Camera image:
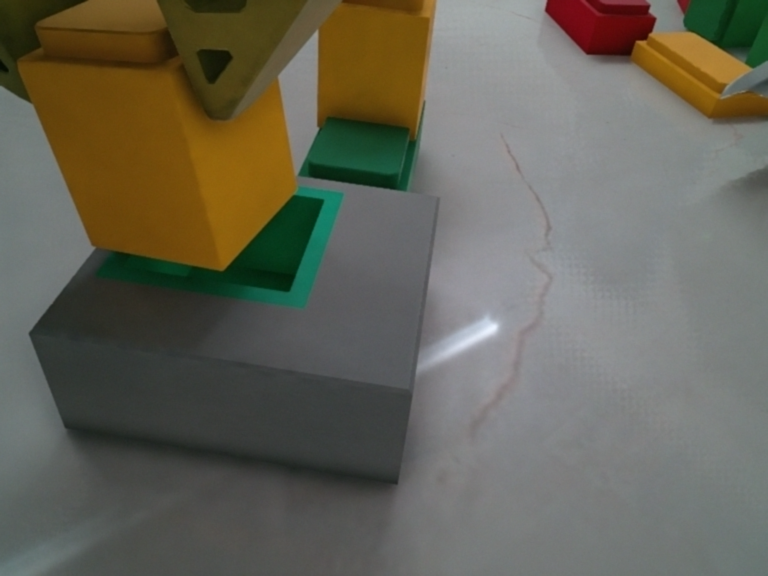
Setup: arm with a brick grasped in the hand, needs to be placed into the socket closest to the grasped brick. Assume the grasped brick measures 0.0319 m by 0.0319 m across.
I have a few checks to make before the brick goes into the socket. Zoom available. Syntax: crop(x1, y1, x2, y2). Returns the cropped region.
crop(0, 0, 460, 460)
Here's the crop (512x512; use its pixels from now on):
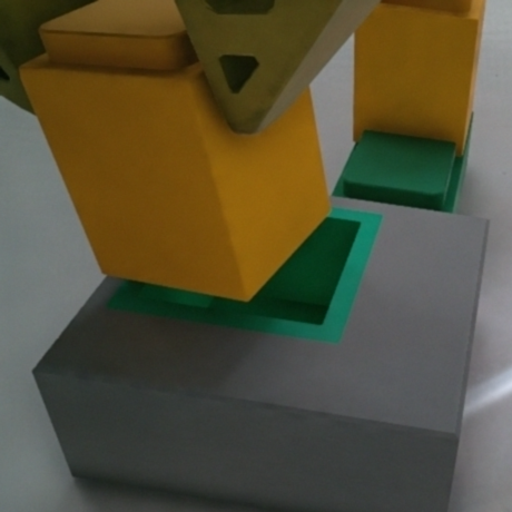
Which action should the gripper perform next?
Tilt the brick's rear end 8° to the right and 5° toward the viewer, pivoting on its lower end. Twist it 13° anticlockwise, as seen from its rear end. Shift the brick 6.8 mm to the right and 3.6 mm away from the viewer. Then push it straight in.
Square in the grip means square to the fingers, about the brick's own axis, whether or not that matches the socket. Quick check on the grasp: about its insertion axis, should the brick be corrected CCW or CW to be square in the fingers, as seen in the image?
CCW
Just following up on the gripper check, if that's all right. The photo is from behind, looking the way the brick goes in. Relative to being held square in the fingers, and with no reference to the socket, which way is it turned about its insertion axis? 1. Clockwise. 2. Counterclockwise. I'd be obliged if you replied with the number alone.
1
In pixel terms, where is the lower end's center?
(221, 241)
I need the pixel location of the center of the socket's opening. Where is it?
(258, 256)
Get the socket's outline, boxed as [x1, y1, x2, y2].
[136, 198, 361, 325]
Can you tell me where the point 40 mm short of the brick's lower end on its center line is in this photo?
(161, 28)
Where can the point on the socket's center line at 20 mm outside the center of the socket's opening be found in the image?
(251, 169)
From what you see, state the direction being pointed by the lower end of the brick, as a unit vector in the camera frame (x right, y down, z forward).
[0.07, 0.78, 0.62]
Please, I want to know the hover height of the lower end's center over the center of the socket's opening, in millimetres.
6.8 mm
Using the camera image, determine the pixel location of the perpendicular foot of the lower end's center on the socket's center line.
(256, 228)
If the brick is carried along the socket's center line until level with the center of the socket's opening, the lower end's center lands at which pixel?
(225, 269)
